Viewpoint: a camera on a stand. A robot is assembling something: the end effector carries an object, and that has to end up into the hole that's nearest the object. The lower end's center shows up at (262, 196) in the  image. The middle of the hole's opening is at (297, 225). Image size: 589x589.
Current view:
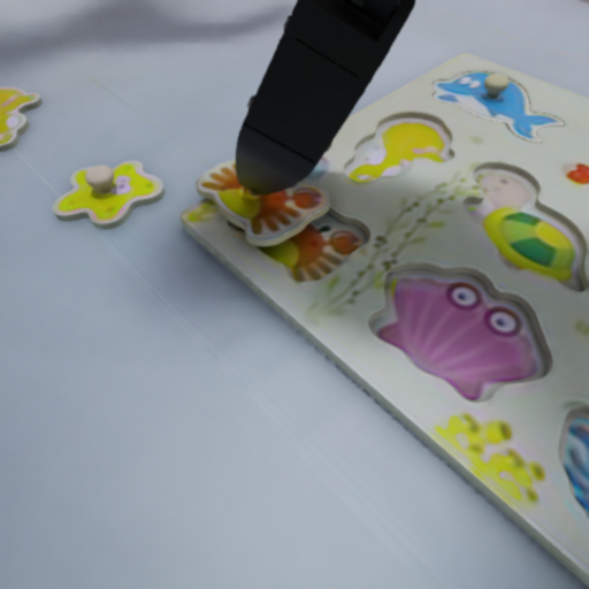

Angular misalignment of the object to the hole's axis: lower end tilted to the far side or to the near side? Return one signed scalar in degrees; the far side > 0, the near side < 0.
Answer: 0

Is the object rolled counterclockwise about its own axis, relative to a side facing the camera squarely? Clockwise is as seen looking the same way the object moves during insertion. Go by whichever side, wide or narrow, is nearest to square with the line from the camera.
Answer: yes

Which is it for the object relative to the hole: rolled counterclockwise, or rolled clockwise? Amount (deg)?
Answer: 2° clockwise

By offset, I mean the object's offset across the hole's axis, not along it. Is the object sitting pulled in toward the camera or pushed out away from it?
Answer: Pushed out away from the camera, 18 mm.

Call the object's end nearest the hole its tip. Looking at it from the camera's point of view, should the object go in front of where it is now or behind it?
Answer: front

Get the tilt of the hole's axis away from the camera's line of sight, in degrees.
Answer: 47

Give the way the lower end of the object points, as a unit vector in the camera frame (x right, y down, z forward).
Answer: [0.03, 0.62, 0.78]

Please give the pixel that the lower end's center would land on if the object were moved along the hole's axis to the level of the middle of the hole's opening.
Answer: (262, 201)
